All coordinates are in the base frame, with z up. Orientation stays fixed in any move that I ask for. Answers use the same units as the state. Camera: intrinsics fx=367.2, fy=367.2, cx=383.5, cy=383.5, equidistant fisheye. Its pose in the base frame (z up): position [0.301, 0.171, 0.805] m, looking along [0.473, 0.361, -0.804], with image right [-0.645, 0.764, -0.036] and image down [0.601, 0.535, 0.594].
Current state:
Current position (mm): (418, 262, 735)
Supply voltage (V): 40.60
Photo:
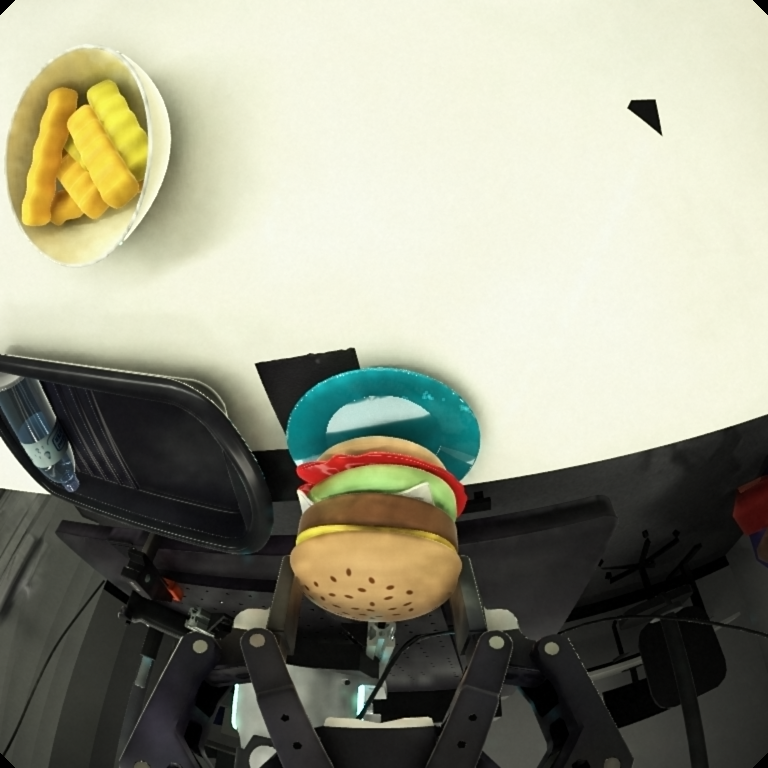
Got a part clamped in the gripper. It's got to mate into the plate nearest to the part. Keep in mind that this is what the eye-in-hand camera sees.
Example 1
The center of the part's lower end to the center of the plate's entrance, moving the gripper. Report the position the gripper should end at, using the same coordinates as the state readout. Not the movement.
(417, 262, 720)

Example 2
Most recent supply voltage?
40.60 V

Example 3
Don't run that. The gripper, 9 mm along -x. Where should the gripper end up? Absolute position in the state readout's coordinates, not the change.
(409, 262, 735)
